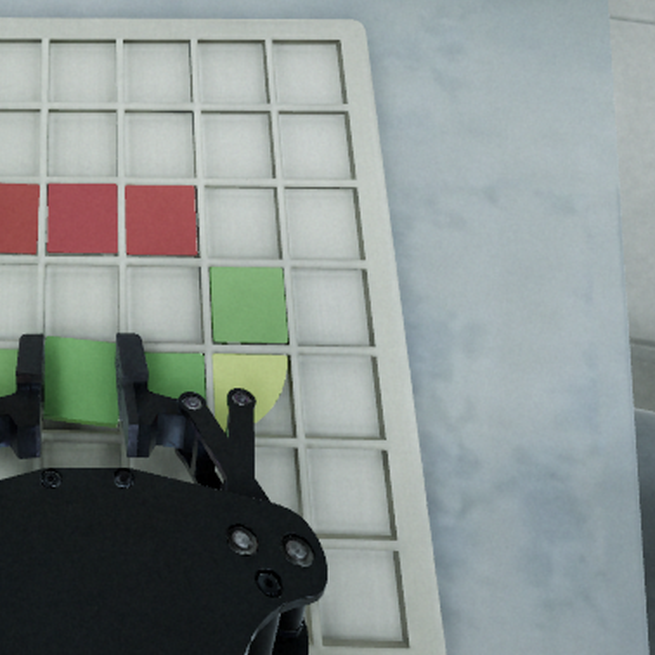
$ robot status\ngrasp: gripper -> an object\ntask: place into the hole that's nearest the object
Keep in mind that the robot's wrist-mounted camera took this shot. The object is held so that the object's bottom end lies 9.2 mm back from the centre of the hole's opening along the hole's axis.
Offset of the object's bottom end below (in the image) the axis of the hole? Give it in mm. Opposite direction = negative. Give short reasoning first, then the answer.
Leading end at [80, 381], hole at [81, 391]
Gap along the axis ≈ 9.2 mm
Pushed straight in, it lands at [79, 377]
Its miss has a component of 14.2 px up in the image
Scale that way ≈ 3.11 px/mm
Offset = 14.2 / 3.11 = 4.6 mm
So: -4.6
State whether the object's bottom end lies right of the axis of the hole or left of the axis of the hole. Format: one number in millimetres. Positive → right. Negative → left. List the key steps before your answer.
Leading end at [80, 381], hole at [81, 391]
Gap along the axis ≈ 9.2 mm
Pushed straight in, it lands at [79, 377]
Its miss has a component of 1.7 px left
Scale that way ≈ 2.92 px/mm
Offset = 1.7 / 2.92 = 0.6 mm
So: -0.6
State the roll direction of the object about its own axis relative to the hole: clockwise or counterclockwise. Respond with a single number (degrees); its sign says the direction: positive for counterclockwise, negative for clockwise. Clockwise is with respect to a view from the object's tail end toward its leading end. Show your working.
Across its leading end, its midline runs from [41, 377] to [119, 386]
Matched to the hole, that would run from [40, 380] to [119, 382]
So it's rolled about 5° clockwise
So: -5
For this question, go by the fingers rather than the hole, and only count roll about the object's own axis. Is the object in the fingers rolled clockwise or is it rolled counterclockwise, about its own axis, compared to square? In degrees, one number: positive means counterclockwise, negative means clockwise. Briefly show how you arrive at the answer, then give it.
Across its leading end, its midline runs from [41, 377] to [119, 386]
Square in the fingers, that would run from [40, 381] to [119, 381]
So it's rolled about 7° clockwise
So: -7
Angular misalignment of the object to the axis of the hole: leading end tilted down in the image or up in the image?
down
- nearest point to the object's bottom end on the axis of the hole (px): [82, 396]
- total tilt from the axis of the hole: 29°
